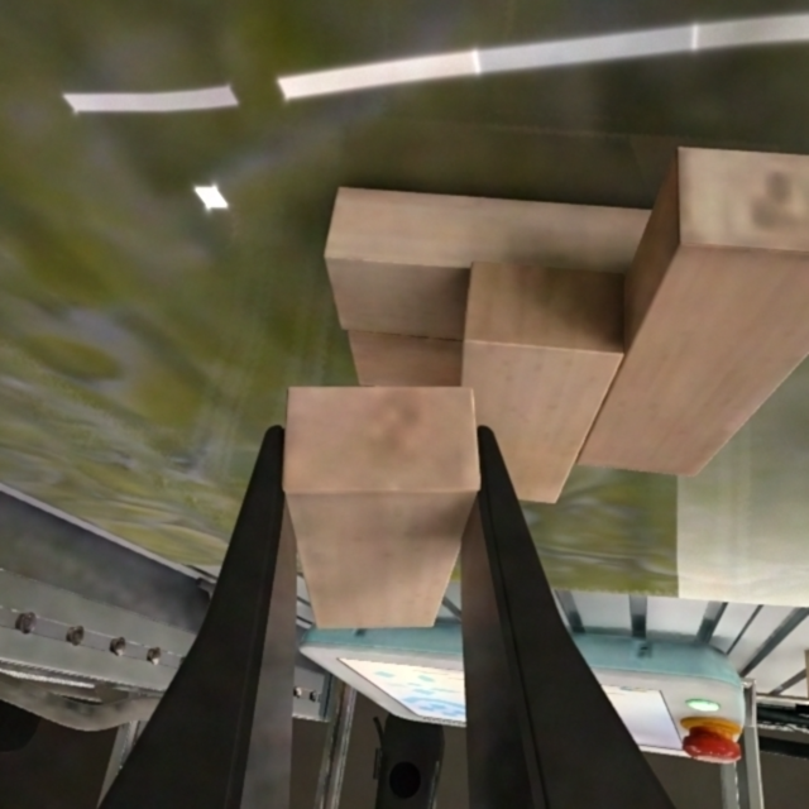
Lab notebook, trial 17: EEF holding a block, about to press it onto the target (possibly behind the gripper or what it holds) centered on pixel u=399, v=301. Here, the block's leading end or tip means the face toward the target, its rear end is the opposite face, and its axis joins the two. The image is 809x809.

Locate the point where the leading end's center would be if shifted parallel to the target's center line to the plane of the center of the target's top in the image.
x=401, y=329
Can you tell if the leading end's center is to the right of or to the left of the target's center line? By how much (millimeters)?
Right, 1.0 mm
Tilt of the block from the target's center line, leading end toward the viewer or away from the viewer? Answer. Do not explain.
Away
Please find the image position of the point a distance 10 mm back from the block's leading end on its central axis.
x=377, y=549
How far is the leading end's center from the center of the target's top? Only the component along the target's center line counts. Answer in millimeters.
32.8 mm
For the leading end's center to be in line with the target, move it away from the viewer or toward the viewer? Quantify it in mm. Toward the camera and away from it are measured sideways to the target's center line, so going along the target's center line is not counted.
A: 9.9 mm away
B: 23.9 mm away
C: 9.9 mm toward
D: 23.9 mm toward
C
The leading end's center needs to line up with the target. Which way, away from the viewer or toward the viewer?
Toward
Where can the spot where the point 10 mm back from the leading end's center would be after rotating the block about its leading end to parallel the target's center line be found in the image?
x=368, y=550
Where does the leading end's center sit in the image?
x=376, y=493
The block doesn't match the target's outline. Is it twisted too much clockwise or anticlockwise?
clockwise
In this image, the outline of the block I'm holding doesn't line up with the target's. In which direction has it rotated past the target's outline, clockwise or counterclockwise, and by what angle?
Clockwise, 4.4°.
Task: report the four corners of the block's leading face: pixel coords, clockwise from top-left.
x=286, y=385, x=473, y=385, x=429, y=557, x=318, y=559
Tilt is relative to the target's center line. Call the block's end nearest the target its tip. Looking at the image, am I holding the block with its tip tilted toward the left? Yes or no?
Yes
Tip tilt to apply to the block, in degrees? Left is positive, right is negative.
-8.5°
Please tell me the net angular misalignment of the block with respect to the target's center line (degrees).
9.9°
